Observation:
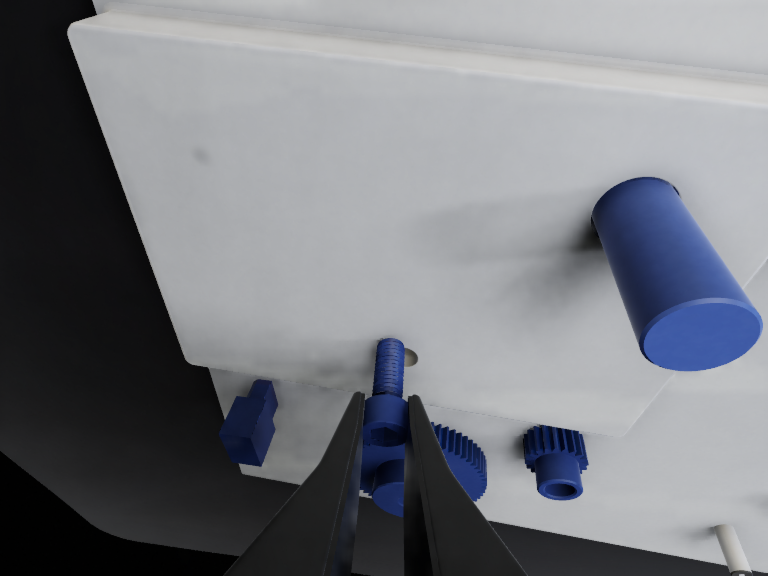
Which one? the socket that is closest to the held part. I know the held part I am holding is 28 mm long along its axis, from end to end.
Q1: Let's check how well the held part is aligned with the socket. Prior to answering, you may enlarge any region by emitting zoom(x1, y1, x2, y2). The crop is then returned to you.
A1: zoom(280, 260, 470, 450)
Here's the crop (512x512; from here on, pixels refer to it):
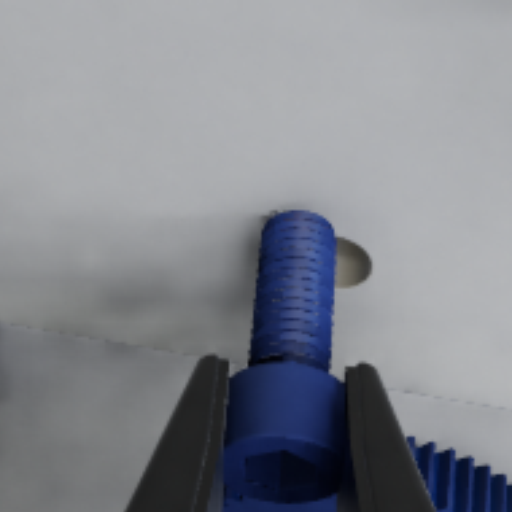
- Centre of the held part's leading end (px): (299, 234)
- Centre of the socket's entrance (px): (331, 263)
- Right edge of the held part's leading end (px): (337, 238)
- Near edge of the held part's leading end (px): (303, 210)
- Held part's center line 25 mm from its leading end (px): (283, 441)
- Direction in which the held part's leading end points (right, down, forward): [0.07, -0.69, 0.72]
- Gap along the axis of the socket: 1.1 mm
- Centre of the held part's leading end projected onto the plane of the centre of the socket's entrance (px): (300, 227)
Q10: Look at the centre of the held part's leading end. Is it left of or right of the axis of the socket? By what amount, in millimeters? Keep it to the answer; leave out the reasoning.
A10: Left, 4.1 mm
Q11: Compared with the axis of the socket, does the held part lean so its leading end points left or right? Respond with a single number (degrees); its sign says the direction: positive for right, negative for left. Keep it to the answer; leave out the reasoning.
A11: -5
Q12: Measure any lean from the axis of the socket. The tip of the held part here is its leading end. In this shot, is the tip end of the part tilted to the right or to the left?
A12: It's tilted to the left.
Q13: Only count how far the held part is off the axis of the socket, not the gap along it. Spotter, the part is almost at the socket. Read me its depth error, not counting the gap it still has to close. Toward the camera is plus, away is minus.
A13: +5.2 mm
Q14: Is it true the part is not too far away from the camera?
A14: Yes
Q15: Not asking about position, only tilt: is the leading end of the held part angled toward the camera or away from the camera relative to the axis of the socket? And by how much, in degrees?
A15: Toward, 2 deg
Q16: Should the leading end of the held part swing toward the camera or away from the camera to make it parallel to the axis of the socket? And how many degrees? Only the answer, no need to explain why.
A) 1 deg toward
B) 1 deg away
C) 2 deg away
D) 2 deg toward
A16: C
